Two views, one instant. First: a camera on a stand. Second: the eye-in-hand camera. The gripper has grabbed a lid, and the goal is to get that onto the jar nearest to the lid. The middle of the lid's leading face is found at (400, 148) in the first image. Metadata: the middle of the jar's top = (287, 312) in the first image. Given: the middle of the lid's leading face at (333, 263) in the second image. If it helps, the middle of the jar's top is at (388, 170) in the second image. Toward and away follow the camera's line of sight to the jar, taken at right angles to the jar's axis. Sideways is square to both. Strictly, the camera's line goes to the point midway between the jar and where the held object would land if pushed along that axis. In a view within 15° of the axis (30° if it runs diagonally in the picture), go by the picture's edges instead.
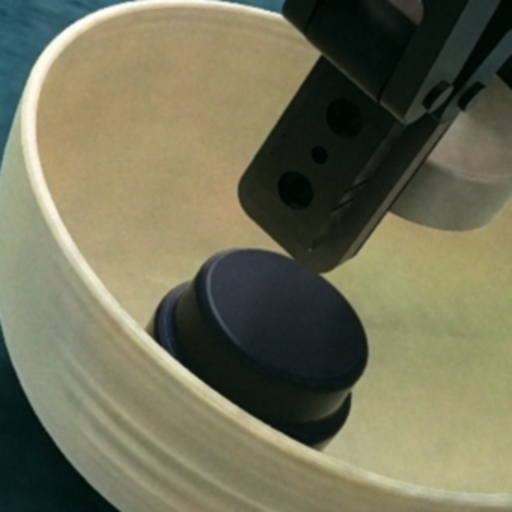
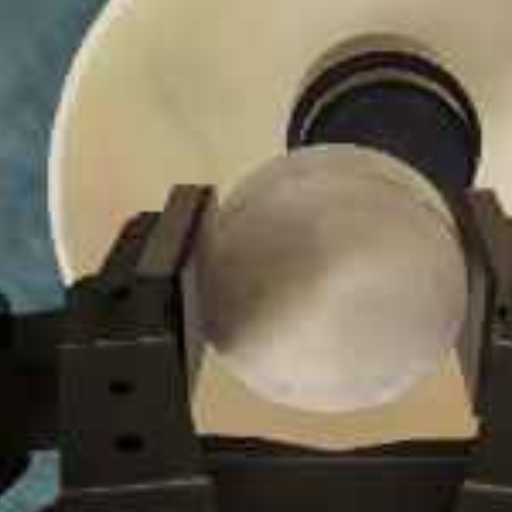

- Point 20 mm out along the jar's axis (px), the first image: (341, 234)
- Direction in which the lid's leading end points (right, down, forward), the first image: [-0.40, 0.67, 0.62]
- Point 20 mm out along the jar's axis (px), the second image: (395, 211)
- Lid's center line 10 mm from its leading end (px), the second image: (333, 292)
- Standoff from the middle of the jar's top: 34.2 mm
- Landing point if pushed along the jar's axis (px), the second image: (332, 183)
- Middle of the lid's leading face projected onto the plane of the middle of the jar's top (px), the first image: (306, 282)
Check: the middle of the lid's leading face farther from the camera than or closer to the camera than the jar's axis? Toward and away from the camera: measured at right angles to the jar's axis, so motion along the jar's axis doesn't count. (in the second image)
Farther
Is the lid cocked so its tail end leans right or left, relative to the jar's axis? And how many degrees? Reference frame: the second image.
0 degrees
